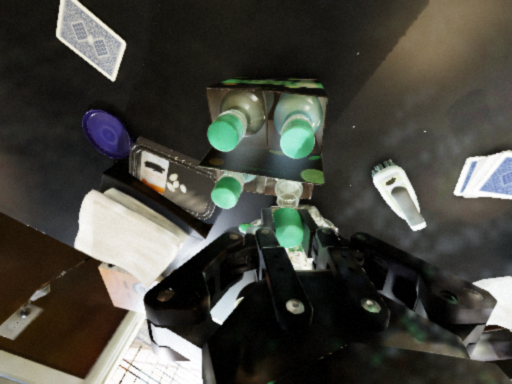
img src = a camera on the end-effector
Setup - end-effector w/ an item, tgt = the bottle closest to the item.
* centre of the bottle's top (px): (287,201)
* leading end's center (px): (284,219)
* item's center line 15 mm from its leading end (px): (287,232)
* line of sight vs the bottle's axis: 36 degrees
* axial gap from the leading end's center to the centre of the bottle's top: 22 mm
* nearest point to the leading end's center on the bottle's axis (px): (286,218)
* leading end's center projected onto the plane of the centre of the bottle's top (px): (286,203)
